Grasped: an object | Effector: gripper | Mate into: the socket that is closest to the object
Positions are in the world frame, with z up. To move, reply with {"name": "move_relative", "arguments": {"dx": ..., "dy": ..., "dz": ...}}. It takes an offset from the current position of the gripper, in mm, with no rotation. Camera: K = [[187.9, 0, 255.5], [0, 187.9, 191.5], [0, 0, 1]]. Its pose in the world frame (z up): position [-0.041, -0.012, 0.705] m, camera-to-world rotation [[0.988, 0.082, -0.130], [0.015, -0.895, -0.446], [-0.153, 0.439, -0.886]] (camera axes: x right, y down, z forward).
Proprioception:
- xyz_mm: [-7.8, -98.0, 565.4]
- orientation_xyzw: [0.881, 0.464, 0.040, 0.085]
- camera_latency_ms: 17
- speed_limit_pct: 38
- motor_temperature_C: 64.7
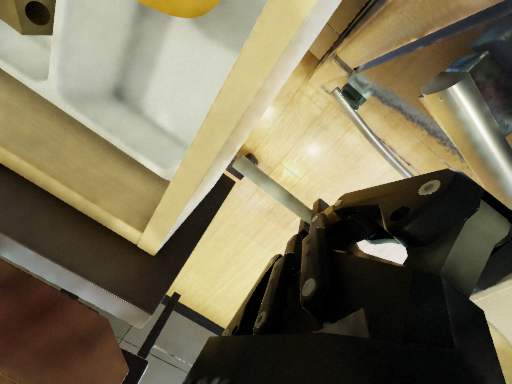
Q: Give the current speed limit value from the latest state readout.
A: 38%
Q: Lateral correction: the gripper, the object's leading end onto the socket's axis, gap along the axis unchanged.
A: {"name": "move_relative", "arguments": {"dx": -2.1, "dy": -2.7, "dz": 3.5}}
